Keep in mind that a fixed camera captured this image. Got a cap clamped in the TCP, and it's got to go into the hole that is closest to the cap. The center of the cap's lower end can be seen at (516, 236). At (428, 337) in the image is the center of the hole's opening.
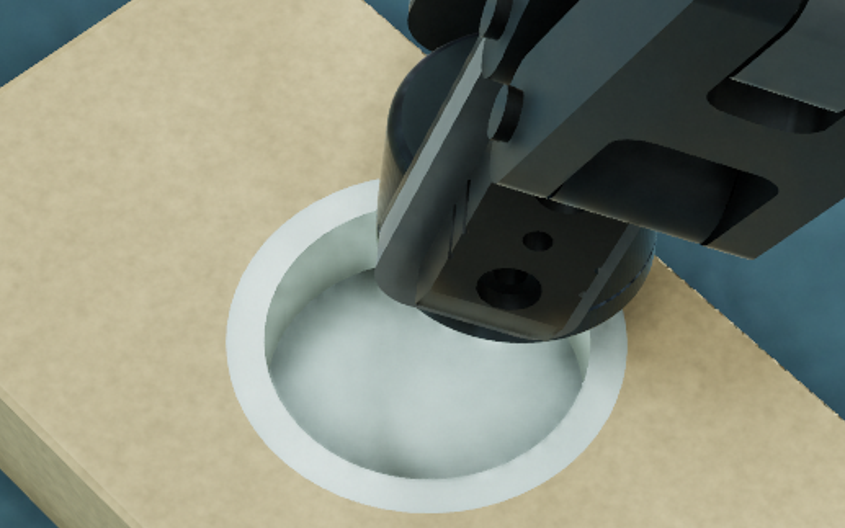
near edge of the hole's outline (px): (417, 479)
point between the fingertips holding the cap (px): (502, 127)
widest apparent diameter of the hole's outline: 326 px
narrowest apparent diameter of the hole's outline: 274 px
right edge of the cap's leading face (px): (655, 245)
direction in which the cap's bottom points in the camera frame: [-0.11, 0.65, 0.75]
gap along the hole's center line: 2.9 mm
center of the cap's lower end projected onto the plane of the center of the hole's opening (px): (514, 251)
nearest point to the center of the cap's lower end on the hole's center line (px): (428, 323)
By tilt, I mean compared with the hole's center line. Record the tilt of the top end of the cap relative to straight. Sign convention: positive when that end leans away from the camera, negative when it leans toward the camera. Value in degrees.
6°
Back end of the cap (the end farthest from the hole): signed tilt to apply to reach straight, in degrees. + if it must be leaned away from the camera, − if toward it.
-6°
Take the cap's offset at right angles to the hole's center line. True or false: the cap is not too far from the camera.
False
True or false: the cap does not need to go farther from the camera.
True
